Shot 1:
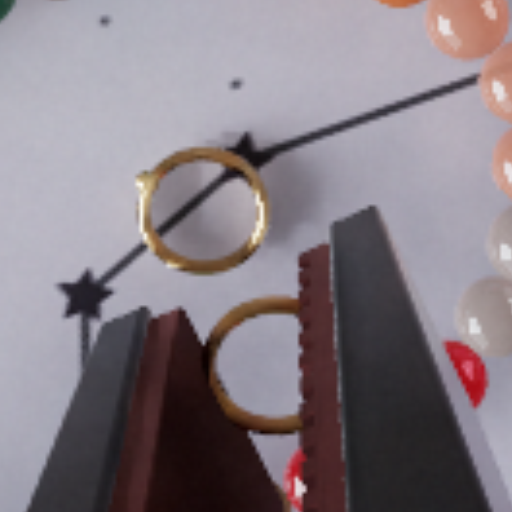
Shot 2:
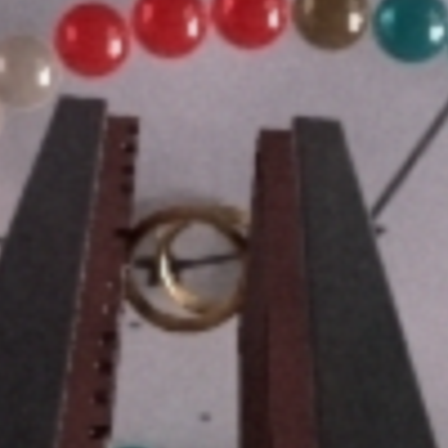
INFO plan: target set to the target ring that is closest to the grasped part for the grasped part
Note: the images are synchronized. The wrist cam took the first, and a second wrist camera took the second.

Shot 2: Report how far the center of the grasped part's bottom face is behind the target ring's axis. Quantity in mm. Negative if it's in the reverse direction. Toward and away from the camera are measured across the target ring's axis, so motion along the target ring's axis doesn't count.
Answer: -9.7

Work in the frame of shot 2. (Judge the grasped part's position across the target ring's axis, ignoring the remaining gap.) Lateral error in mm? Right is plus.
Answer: -3.5 mm

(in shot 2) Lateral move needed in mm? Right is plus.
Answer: 3.5 mm
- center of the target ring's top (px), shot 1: (198, 212)
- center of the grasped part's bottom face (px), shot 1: (278, 356)
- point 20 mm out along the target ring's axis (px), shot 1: (186, 290)
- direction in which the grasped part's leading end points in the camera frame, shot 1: [-0.04, -0.30, 0.95]
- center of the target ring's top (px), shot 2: (217, 269)
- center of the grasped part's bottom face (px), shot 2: (182, 265)
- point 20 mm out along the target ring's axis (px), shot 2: (214, 372)
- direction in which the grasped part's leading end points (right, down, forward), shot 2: [0.05, -0.30, 0.95]
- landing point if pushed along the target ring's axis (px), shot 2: (187, 183)
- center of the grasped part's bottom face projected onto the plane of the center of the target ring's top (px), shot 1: (279, 283)

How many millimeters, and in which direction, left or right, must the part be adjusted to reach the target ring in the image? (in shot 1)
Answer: 8.2 mm, left
